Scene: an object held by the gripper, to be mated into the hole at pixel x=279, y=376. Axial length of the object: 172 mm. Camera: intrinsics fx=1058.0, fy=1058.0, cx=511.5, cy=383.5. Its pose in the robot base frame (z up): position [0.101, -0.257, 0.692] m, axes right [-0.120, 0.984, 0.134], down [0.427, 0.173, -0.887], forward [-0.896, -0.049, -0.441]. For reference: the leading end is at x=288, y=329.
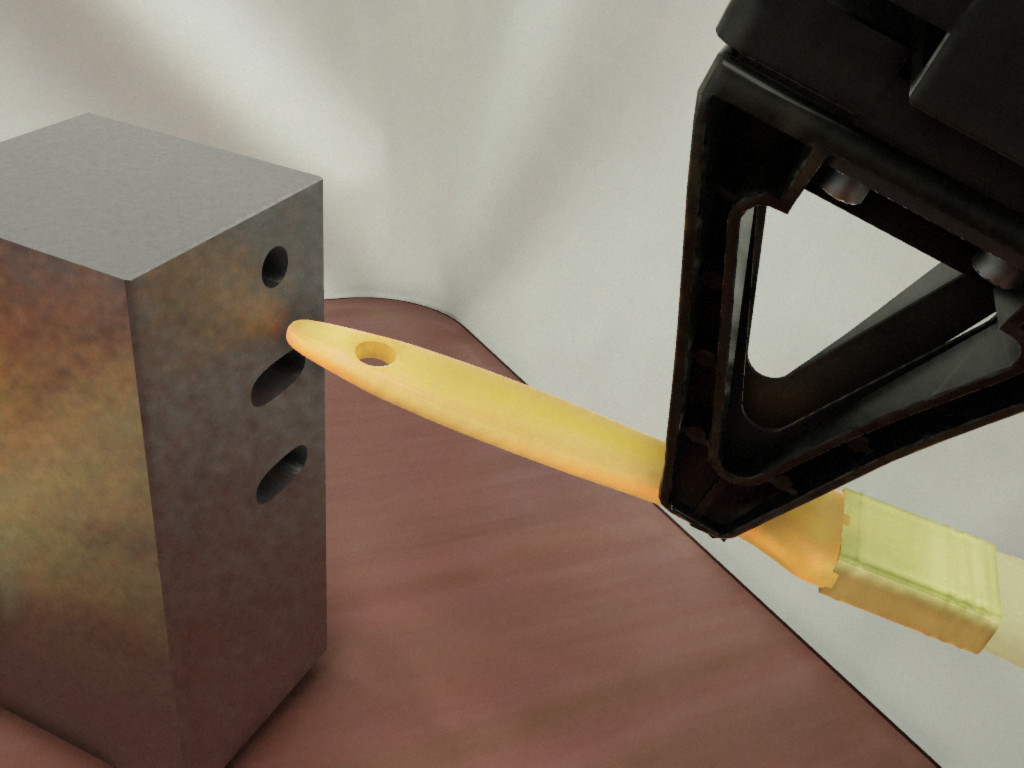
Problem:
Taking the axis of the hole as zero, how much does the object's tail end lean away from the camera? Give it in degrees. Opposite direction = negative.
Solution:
12
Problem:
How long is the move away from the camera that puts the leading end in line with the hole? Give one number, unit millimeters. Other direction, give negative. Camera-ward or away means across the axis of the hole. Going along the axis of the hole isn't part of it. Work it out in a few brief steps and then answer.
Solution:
Leading end at x=288, y=329, hole at x=279, y=376
Gap along the axis ≈ 1.8 mm
Pushed straight in, it lands at x=280, y=326
Its miss has a component of 15.8 px nearer to the camera
Scale that way ≈ 2.83 px/mm
Offset = 15.8 / 2.83 = 5.6 mm
So: 5.6
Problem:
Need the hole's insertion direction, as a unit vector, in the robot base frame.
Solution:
[-0.31, -0.95, 0.00]
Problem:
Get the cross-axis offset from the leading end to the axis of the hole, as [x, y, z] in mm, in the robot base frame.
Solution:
[-0.3, 0.1, -10.5]
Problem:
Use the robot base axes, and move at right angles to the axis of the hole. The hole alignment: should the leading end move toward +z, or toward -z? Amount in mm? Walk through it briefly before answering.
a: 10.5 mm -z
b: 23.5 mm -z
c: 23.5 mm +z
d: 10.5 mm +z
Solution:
Move toward the bottom of the picture ≈ 8.9 mm, along [0.48, -0.15, -0.86]
Move further from the camera ≈ 5.6 mm, along [-0.82, 0.26, -0.51]
z: 8.9 × -0.86 + 5.6 × -0.51 = -10.5 mm
So: a
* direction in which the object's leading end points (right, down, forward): [-0.93, -0.35, 0.13]
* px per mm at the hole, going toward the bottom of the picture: 5.3
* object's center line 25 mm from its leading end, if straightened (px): x=406, y=368
